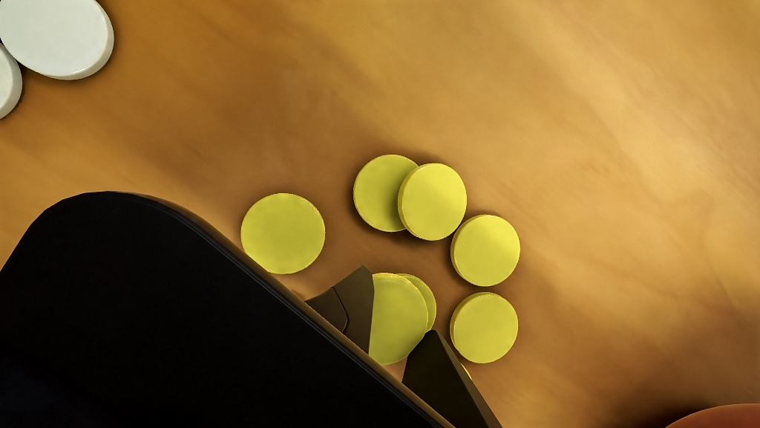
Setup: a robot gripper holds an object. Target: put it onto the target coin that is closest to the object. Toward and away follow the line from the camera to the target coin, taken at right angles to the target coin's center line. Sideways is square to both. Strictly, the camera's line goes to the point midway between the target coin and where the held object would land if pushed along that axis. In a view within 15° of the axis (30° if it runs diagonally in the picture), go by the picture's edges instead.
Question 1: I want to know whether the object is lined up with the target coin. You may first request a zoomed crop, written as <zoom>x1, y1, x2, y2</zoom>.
<zoom>260, 200, 470, 410</zoom>
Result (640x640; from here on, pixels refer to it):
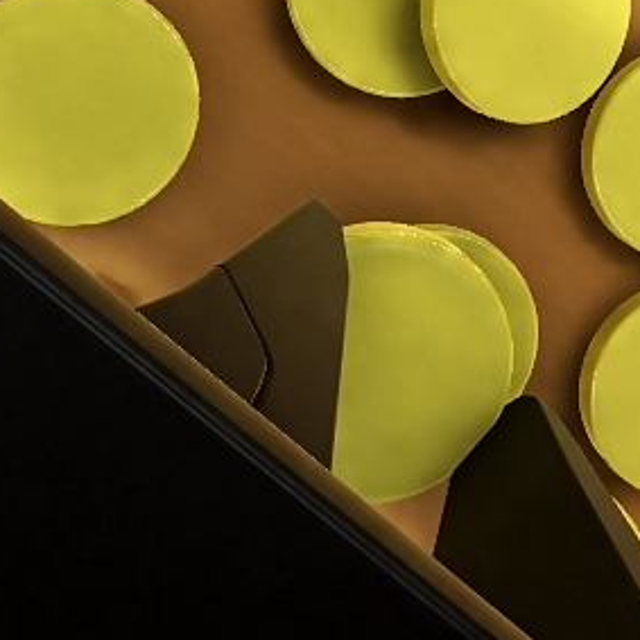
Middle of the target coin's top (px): (431, 343)
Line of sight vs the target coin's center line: 25 degrees
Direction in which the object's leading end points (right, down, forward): [-0.18, -0.06, 0.98]
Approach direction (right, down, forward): [-0.17, -0.07, 0.98]
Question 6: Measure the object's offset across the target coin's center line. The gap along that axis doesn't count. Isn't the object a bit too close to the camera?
Yes
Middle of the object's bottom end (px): (372, 354)
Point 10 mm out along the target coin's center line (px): (452, 376)
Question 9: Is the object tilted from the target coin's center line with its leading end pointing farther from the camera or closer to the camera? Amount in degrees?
0 degrees
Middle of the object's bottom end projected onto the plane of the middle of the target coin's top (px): (348, 301)
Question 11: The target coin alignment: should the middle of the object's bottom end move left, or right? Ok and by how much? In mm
6.4 mm right
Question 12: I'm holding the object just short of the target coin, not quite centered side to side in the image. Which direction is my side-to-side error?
Leftward.
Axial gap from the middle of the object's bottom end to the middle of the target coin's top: 16.5 mm
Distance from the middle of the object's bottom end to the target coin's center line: 11.9 mm
